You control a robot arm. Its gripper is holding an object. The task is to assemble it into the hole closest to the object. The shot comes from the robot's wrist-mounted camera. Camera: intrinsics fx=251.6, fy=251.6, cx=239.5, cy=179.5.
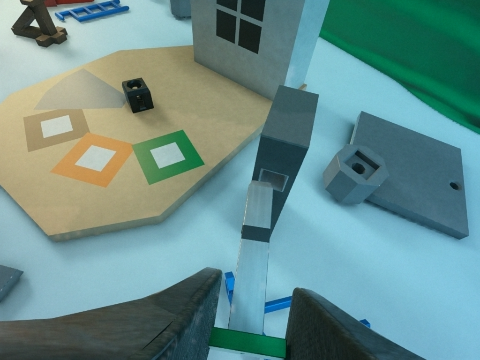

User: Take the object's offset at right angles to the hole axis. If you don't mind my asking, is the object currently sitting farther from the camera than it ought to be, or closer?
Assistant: closer
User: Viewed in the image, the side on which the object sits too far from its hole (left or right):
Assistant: Left
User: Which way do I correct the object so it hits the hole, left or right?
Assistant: right
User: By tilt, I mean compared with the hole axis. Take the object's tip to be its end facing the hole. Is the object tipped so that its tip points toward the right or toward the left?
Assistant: Its tip points toward the left.
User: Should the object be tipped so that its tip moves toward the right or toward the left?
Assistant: Its tip should move toward the right.
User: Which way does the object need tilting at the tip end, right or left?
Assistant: Right
